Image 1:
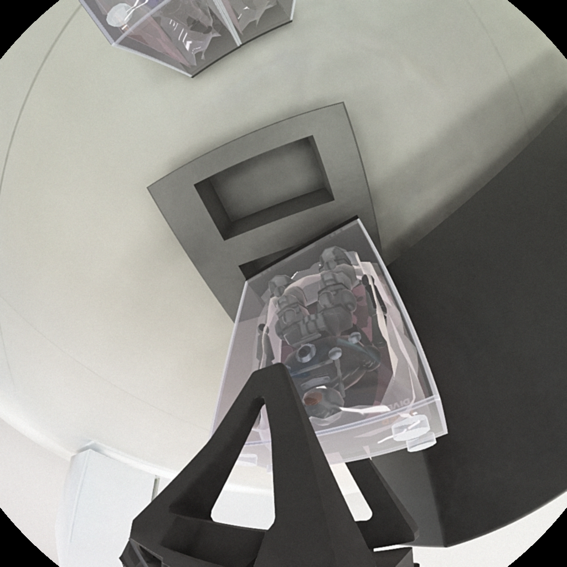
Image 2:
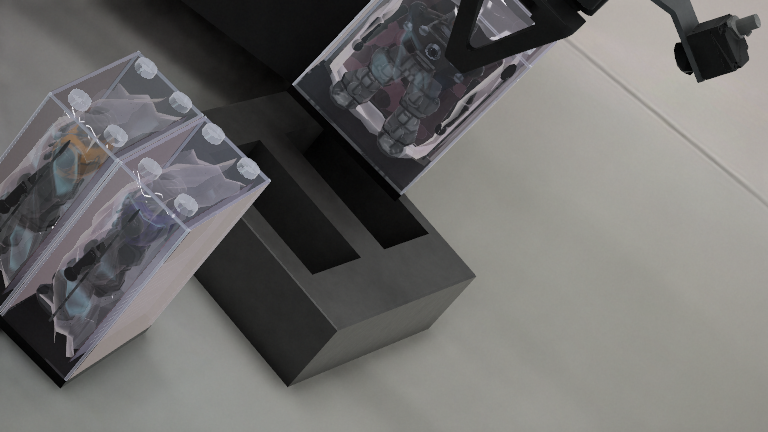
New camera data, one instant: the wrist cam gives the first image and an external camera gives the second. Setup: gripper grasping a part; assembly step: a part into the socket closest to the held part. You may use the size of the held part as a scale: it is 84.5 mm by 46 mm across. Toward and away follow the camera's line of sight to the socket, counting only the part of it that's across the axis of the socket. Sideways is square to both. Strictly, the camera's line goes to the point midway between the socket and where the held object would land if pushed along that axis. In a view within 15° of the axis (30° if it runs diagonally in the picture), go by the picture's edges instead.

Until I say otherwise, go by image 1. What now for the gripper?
Tilt the part's rear end 4° right, pivoting on its leading end. Roll it 13° clockwise, as seen from its rear end. Shift the part 12.1 mm left and 17.7 mm farther from the camera. Then guide it straight in.
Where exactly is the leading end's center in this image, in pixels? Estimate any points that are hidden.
[316, 272]
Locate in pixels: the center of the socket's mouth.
[299, 272]
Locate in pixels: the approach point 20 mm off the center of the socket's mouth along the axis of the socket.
[301, 286]
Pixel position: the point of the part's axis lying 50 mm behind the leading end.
[321, 327]
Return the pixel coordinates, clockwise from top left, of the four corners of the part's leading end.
[246, 276], [357, 214], [384, 268], [283, 316]
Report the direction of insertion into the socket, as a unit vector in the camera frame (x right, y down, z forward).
[-0.03, -0.59, 0.80]
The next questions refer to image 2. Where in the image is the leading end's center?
[356, 132]
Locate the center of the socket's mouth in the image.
[356, 183]
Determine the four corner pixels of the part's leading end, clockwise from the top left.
[285, 90], [319, 64], [425, 172], [395, 201]
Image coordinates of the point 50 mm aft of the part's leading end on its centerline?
[412, 74]
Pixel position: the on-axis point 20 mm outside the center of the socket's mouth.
[377, 159]
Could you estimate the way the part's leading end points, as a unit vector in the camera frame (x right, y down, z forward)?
[-0.61, 0.60, 0.51]
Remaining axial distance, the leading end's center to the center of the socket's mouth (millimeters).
30.3 mm
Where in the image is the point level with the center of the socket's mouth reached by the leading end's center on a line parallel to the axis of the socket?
[325, 169]
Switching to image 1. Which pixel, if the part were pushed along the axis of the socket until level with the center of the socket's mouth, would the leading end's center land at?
[310, 250]
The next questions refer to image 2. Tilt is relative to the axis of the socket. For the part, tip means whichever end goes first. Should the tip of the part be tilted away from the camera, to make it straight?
No
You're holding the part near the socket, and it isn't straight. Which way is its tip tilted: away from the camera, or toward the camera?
away
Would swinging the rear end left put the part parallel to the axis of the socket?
yes
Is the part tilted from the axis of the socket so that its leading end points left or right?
left
